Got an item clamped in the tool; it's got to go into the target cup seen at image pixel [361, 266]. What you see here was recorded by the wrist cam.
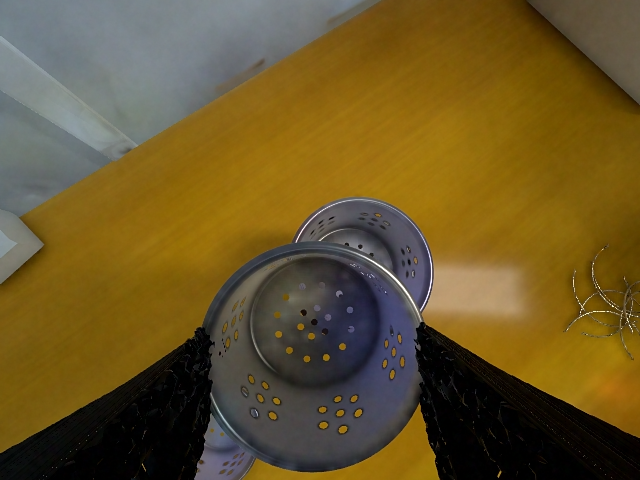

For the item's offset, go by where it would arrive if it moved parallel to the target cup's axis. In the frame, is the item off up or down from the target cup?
down
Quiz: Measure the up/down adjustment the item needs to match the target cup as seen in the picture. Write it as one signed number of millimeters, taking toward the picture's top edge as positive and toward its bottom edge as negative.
+25.5 mm
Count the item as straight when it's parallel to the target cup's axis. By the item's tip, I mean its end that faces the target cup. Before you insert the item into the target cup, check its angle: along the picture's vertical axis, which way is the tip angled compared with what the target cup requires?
Up
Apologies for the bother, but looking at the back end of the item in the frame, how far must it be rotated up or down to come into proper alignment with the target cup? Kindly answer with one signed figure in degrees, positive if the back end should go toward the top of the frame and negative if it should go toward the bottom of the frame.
+10°
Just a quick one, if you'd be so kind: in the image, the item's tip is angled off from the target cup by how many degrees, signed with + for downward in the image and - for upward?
-10°
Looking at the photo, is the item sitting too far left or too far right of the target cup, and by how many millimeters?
Too far left, 23.3 mm
